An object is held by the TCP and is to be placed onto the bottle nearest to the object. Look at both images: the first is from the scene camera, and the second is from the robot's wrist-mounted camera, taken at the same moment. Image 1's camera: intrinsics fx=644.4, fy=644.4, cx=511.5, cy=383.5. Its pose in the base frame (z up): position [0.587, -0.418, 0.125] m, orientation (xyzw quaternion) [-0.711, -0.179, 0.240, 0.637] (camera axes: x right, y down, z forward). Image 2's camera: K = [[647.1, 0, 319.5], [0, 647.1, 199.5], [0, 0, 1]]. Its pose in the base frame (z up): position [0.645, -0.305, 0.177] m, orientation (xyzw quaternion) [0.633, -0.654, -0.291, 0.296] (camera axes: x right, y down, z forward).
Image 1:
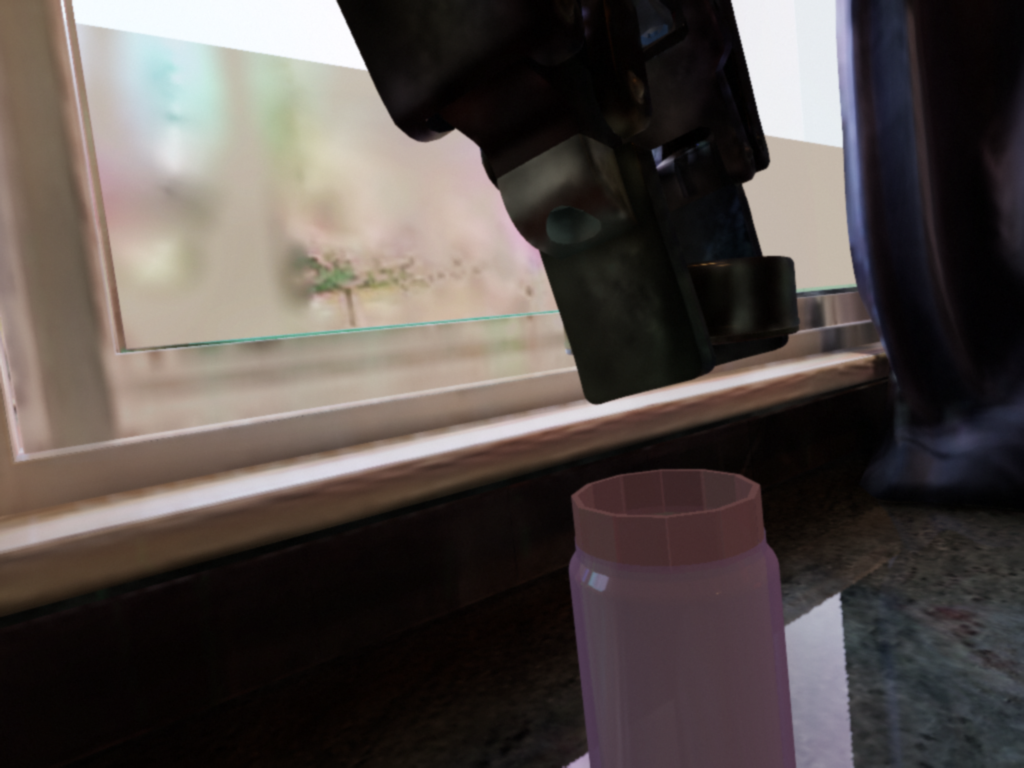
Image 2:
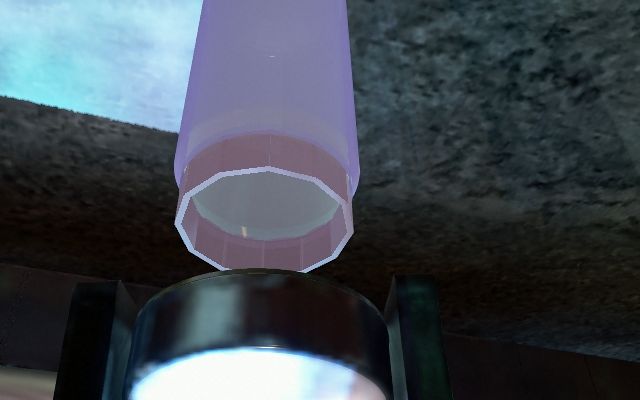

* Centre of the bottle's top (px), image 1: (662, 490)
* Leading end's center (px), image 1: (677, 343)
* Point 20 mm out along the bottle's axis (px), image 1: (653, 396)
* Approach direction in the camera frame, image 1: [0.11, 0.99, 0.07]
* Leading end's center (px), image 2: (262, 338)
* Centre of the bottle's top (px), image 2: (265, 228)
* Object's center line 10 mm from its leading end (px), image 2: (260, 391)
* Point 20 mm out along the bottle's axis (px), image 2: (261, 307)
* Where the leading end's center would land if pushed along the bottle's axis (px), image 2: (268, 208)
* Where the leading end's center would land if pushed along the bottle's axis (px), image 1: (691, 493)

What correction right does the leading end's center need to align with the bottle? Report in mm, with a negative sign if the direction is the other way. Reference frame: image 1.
-5.8

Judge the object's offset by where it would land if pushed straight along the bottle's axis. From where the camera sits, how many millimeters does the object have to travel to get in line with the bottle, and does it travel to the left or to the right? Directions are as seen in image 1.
5.8 mm, to the left

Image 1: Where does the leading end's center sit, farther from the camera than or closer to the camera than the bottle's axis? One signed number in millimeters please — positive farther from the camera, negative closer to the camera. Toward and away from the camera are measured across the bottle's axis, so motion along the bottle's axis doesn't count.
-3.6

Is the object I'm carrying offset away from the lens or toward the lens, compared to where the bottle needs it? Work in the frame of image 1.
It's offset toward the lens.
